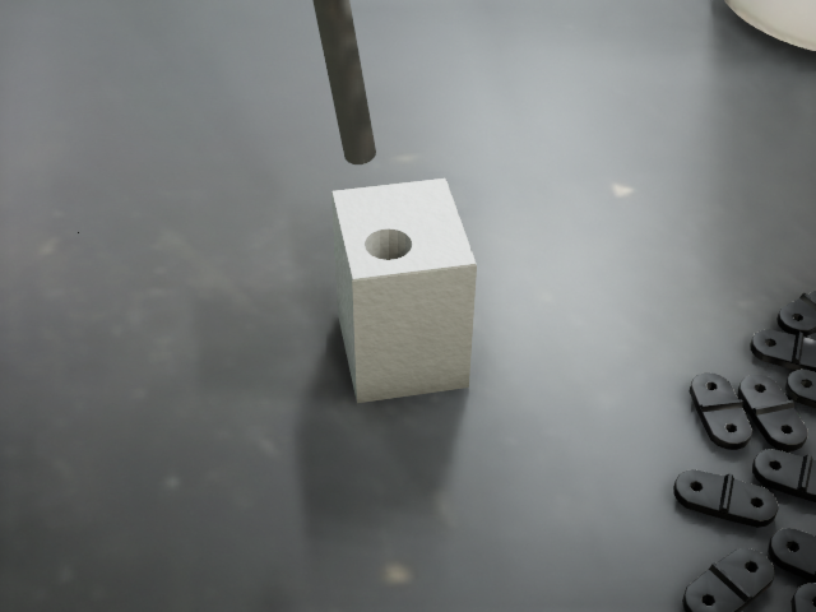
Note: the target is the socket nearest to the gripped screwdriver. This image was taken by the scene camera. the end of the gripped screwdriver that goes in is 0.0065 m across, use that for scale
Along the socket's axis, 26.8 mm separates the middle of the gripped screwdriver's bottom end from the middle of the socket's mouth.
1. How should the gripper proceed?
Tilt the gripped screwdriver's back end 7° right and 3° to the far side, pivoting on its bottom. Move the gripped screwdriver 6 mm right and 4 mm to the far side. Then push it straight in.
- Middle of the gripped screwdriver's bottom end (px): (360, 156)
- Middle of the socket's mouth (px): (388, 244)
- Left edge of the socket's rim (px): (364, 244)
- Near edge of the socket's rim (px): (388, 260)
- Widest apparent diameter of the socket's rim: 48 px
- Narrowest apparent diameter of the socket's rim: 31 px
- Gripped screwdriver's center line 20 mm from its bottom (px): (345, 75)
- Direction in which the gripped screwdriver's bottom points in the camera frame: [0.11, 0.67, 0.73]
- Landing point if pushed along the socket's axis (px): (363, 255)
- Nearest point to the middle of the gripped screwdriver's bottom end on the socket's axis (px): (387, 145)
